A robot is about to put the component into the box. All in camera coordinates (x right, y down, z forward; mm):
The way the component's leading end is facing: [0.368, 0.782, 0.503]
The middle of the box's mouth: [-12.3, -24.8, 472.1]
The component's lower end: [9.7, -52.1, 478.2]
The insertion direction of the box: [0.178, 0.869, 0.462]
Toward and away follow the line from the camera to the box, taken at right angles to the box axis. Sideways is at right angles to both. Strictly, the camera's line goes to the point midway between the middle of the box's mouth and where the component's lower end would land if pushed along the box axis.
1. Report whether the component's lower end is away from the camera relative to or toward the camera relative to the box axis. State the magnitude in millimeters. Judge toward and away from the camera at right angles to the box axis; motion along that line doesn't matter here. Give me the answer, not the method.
Away, 16.1 mm
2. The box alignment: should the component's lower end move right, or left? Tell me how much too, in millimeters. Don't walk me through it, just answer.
Left, 26.8 mm
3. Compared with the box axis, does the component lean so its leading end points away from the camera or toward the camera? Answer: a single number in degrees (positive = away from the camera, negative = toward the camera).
4
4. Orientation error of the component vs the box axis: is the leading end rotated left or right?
Right
